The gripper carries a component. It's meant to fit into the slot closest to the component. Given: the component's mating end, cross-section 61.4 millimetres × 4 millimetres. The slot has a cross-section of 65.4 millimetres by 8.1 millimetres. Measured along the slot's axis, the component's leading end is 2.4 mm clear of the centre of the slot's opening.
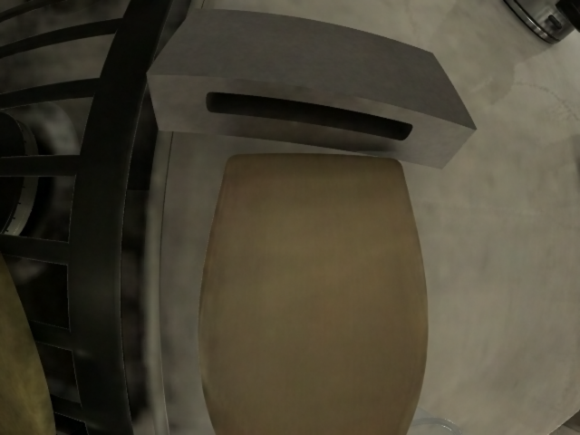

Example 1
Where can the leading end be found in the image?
x=315, y=154
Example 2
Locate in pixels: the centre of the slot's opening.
x=314, y=114
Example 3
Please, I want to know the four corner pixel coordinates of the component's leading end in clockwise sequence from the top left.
x=234, y=151, x=393, y=155, x=391, y=160, x=236, y=157
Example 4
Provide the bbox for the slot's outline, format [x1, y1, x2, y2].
[205, 91, 415, 141]
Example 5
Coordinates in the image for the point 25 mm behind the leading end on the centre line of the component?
x=315, y=220
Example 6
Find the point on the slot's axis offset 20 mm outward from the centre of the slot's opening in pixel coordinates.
x=316, y=164
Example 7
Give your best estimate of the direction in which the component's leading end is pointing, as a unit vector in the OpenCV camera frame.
[0.04, -0.88, 0.47]
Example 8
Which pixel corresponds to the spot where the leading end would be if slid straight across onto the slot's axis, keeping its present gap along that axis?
x=314, y=119
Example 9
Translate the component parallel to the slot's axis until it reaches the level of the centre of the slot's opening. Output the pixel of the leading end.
x=314, y=149
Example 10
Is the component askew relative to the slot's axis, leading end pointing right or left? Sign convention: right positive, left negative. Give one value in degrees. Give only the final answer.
1
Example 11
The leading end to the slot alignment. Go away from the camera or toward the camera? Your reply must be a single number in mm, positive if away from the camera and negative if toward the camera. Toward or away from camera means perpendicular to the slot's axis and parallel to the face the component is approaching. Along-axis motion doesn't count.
-15.9
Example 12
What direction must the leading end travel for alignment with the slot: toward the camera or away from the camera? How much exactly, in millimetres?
toward, 15.9 mm
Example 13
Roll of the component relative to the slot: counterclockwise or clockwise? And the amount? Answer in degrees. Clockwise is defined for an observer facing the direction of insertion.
counterclockwise, 11°
